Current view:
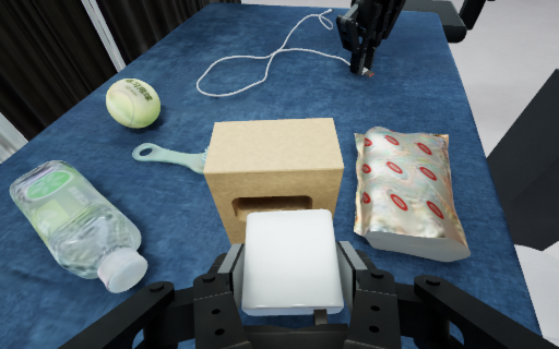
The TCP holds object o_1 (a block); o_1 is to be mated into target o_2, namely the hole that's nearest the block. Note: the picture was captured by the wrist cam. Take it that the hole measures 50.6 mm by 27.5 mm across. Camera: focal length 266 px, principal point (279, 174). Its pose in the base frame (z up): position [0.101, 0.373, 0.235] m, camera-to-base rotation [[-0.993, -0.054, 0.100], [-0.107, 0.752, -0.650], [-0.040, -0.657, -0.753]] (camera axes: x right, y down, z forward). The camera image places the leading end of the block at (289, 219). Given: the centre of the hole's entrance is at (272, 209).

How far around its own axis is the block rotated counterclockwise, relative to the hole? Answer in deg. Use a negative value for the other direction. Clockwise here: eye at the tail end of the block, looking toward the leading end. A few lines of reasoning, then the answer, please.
Across its leading end, its midline runs from (249, 221) to (330, 217)
Matched to the hole, that would run from (248, 220) to (329, 218)
So it's rolled about 2° counterclockwise
Answer: 2
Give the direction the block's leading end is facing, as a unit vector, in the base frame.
[0.12, -0.99, 0.12]
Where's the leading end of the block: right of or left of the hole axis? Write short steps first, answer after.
Leading end at (289, 219), hole at (272, 209)
Gap along the axis ≈ 9.3 mm
Pushed straight in, it lands at (288, 207)
Its miss has a component of 15.9 px right
Scale that way ≈ 1.56 px/mm
Offset = 15.9 / 1.56 = 10.2 mm
Answer: right
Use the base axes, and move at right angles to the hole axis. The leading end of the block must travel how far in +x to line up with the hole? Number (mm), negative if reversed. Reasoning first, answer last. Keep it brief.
Move right ≈ -10.2 mm, along [-0.99, -0.12, -0.03]
Move away from the camera ≈ 2.0 mm, along [0.03, 0.00, -1.00]
x: -10.2 × -0.99 + 2.0 × 0.03 = 10.2 mm
Answer: 10.2
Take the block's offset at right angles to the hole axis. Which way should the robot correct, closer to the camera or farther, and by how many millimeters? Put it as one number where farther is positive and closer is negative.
+2.0 mm
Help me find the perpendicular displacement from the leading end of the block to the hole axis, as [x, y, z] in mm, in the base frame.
[10.2, 1.2, -1.7]
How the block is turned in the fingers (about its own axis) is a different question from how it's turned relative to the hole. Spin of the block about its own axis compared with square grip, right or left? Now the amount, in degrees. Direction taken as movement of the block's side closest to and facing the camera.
left, 2 deg
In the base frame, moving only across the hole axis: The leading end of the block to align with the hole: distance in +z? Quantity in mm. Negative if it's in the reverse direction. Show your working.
Move right ≈ -10.2 mm, along [-0.99, -0.12, -0.03]
Move away from the camera ≈ 2.0 mm, along [0.03, 0.00, -1.00]
z: -10.2 × -0.03 + 2.0 × -1.0 = -1.7 mm
Answer: -1.7
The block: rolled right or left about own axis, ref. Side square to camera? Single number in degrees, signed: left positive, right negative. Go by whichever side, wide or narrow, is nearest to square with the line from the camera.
1
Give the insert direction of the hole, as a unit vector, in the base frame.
[0.12, -0.99, 0.00]
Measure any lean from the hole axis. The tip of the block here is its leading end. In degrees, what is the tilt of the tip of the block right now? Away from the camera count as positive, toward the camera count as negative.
-7°
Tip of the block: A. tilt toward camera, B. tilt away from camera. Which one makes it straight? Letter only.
B
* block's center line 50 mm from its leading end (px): (292, 310)
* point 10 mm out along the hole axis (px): (272, 222)
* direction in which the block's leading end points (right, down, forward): [-0.02, -0.82, 0.57]
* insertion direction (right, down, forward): [-0.01, -0.75, 0.66]
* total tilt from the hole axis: 7 deg
